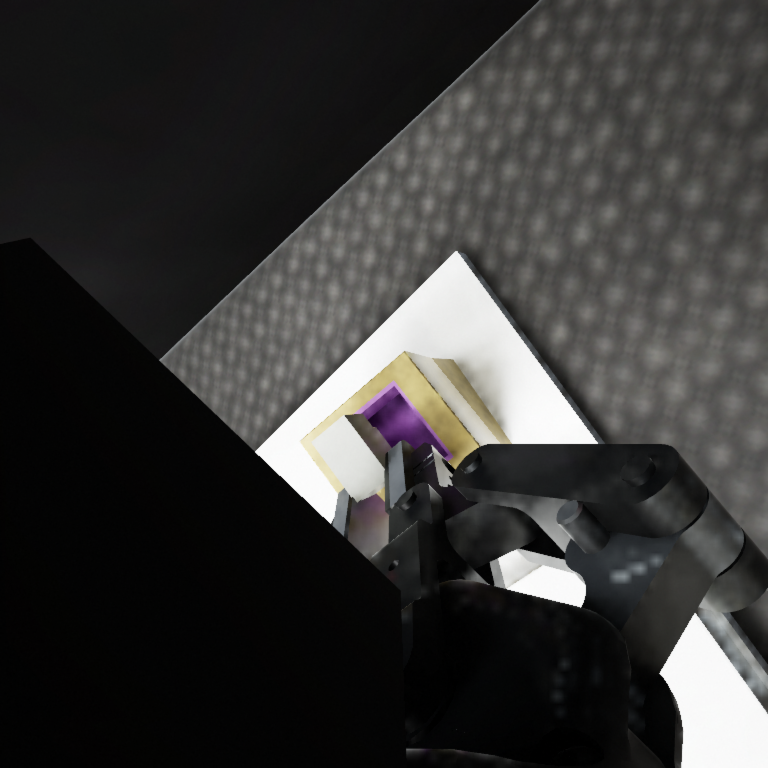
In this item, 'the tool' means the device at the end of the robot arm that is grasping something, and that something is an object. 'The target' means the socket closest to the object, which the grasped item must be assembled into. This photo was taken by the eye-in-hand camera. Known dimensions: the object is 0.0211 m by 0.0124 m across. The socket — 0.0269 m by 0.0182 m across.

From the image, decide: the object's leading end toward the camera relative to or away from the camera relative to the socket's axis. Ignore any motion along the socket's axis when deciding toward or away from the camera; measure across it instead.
Away

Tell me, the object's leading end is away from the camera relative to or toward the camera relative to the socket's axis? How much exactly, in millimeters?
Away, 7.0 mm

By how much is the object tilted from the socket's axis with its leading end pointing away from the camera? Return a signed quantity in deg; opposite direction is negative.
+0.1
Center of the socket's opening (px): [398, 438]
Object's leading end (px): [378, 451]
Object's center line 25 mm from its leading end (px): [351, 458]
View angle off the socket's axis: 16.0°
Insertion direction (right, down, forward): [0.29, 0.02, 0.96]
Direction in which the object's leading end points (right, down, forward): [0.29, 0.01, 0.96]
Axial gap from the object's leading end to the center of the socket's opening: 0.7 mm
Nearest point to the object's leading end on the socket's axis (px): [397, 438]
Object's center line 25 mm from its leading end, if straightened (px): [350, 457]
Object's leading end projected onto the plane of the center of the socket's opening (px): [378, 451]
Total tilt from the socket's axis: 0.7°
